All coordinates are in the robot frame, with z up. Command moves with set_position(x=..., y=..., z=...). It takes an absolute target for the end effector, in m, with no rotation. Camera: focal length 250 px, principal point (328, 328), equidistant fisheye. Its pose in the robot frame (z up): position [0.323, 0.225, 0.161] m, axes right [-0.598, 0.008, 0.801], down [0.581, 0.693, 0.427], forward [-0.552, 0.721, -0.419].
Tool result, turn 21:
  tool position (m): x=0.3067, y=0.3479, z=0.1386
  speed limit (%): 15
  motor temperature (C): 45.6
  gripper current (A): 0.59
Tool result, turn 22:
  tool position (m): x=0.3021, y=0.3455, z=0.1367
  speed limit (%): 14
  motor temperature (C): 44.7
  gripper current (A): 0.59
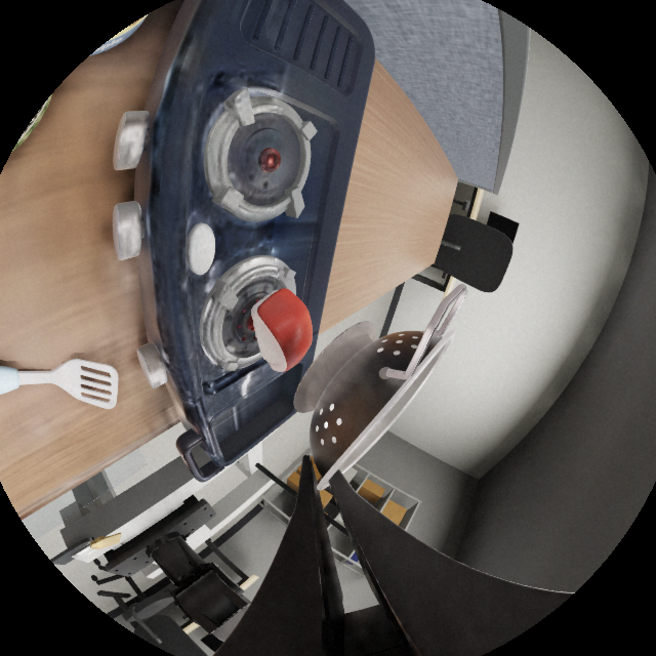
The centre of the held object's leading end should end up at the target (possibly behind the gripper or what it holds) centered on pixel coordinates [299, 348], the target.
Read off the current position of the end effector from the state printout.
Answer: x=0.3021, y=0.3455, z=0.1367
